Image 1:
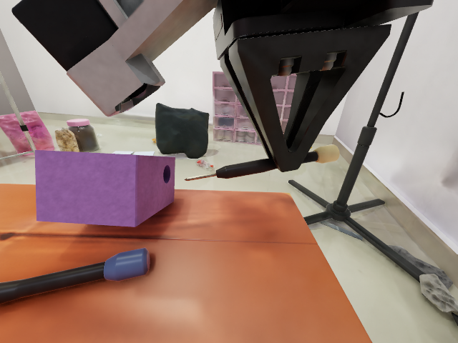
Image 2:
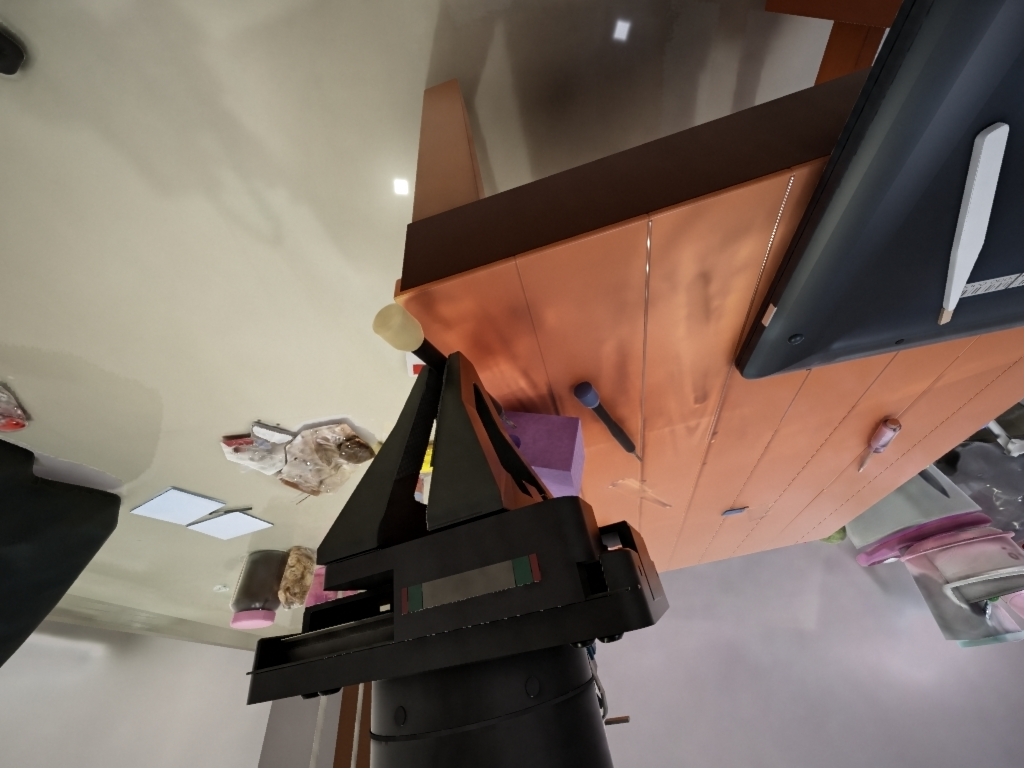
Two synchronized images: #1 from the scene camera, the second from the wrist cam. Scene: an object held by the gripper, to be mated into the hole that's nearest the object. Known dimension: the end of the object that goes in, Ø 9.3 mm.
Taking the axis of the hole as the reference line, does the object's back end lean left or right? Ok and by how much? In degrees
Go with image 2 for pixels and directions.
14 degrees left
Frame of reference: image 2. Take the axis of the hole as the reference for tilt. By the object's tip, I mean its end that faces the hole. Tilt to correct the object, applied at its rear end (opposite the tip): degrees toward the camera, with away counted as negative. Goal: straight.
-6°
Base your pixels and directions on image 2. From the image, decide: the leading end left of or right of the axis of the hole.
right
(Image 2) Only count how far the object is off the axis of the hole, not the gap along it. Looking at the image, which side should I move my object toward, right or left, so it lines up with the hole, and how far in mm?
Left, 7 mm
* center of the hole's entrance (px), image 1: [167, 174]
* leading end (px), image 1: [183, 180]
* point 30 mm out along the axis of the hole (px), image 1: [208, 176]
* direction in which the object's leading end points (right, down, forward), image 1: [-0.98, 0.18, -0.10]
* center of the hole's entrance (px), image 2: [510, 443]
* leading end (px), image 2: [516, 428]
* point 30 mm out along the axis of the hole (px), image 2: [498, 416]
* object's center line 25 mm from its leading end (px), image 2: [497, 413]
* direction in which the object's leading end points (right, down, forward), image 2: [0.40, 0.43, 0.81]
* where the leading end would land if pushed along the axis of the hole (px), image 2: [521, 441]
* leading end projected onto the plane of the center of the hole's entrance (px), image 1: [163, 179]
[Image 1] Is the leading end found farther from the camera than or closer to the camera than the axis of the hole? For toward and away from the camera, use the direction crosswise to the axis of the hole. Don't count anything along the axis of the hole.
closer
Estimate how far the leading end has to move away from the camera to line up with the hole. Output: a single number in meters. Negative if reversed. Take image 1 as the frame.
0.006
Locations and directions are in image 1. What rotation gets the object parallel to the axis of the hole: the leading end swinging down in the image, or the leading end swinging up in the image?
up
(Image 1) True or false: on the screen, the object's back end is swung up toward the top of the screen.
True
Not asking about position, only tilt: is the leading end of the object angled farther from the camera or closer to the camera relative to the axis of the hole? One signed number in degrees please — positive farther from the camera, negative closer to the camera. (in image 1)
-7
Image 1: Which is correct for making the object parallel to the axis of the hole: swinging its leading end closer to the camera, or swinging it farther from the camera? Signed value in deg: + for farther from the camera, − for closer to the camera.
7
